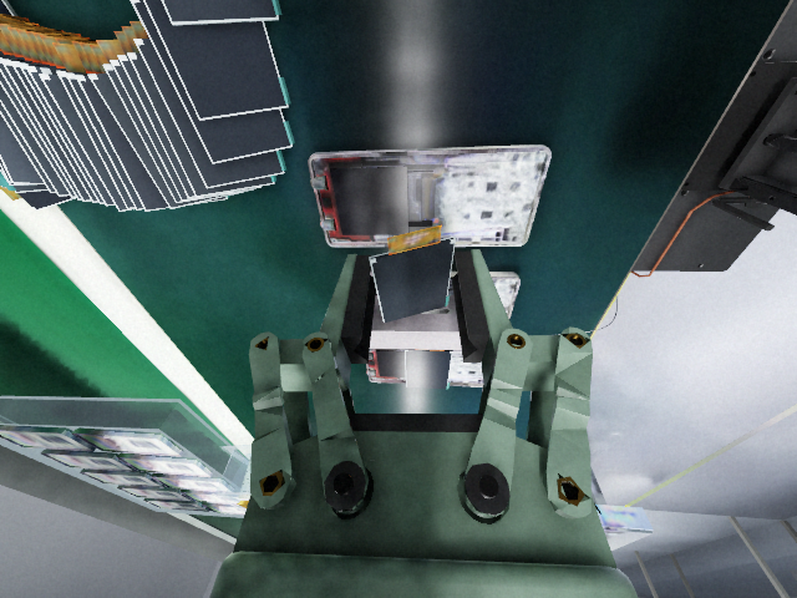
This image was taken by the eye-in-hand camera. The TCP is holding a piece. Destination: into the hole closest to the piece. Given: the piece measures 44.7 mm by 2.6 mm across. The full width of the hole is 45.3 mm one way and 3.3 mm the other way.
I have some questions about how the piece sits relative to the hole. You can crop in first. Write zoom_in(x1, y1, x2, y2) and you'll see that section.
zoom_in(350, 200, 500, 350)
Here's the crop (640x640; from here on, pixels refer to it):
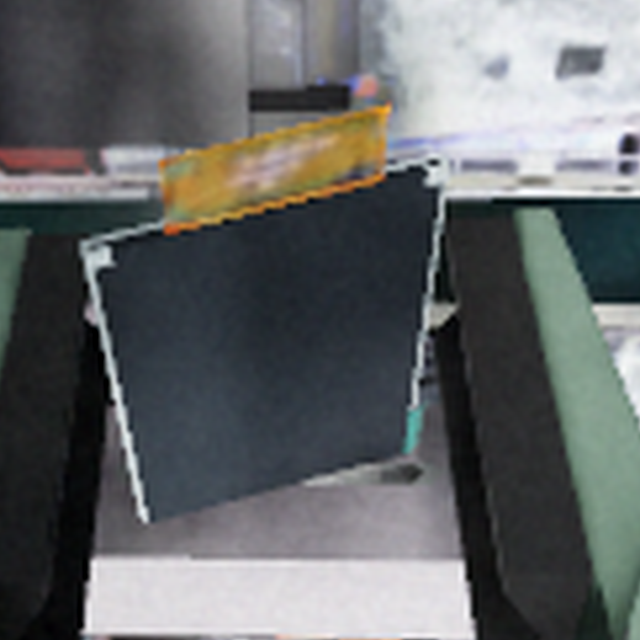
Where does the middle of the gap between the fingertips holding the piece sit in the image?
x=269, y=285
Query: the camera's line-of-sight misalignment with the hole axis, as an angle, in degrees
22°
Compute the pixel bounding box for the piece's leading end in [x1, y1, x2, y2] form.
[142, 445, 418, 524]
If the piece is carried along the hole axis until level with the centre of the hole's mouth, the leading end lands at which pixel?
x=282, y=488
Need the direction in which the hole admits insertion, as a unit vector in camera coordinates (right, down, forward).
[0.08, 0.42, 0.90]
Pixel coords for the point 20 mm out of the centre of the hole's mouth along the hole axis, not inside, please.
x=274, y=419
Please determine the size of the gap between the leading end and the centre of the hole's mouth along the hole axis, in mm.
2 mm
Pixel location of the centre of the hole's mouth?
x=277, y=473
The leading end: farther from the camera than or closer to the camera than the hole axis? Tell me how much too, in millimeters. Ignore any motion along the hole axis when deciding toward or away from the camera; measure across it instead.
Closer, 2 mm
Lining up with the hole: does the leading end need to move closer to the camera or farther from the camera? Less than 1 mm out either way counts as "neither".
Farther
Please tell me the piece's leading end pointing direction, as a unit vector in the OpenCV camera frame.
[0.08, 0.55, 0.83]
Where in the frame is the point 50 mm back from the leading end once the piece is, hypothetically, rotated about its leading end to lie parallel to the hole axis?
x=273, y=322
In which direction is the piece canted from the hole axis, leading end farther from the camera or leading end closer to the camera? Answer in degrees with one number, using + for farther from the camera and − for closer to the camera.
-9
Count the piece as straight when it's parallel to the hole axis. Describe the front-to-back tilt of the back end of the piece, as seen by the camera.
Leaning away from the camera
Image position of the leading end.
x=282, y=483
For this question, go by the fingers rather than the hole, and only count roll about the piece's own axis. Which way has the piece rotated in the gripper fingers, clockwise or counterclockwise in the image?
Counterclockwise
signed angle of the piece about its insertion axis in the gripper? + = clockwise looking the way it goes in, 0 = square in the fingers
-16°
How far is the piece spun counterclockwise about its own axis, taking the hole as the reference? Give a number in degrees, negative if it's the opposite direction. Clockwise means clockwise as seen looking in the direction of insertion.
18
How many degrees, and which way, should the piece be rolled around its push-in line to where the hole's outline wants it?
18° clockwise.
